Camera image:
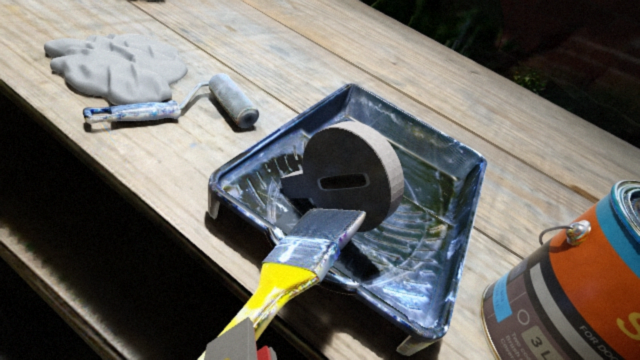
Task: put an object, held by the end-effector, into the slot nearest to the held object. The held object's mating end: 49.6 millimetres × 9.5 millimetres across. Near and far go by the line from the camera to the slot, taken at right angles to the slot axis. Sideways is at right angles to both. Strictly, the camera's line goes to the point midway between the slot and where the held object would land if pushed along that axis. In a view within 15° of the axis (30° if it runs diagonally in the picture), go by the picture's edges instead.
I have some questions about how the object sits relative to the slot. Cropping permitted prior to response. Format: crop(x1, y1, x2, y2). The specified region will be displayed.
crop(110, 30, 420, 340)
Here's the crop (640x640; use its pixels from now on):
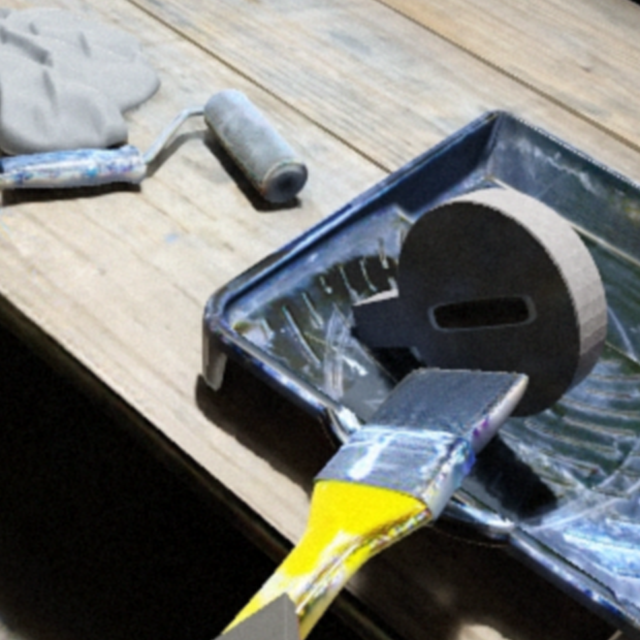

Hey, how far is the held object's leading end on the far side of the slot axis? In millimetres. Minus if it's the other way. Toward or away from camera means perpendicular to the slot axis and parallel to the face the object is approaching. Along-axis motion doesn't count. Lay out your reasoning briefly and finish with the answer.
Leading end at [470, 374], slot at [478, 313]
Gap along the axis ≈ 27.1 mm
Pushed straight in, it lands at [512, 347]
Its miss has a component of 12.3 px nearer to the camera
Scale that way ≈ 1.76 px/mm
Offset = 12.3 / 1.76 = 7.0 mm
Answer: -7.0

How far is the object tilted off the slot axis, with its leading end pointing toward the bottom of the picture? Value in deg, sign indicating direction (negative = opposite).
-13

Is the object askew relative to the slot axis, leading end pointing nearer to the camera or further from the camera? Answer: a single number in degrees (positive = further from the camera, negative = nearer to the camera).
4

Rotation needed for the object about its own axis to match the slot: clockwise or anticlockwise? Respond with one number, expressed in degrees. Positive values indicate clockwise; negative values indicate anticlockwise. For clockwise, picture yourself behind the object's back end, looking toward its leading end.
-9

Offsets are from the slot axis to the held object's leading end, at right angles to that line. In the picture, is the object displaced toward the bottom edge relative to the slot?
Yes

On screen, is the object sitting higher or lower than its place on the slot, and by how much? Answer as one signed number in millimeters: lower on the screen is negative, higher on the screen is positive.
-18.7 mm

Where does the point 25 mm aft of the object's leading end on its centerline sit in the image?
[437, 415]

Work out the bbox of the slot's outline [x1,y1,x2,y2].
[434, 296, 527, 329]

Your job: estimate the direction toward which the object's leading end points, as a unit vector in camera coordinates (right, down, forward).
[0.49, -0.50, 0.72]

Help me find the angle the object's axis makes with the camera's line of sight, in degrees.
46 deg
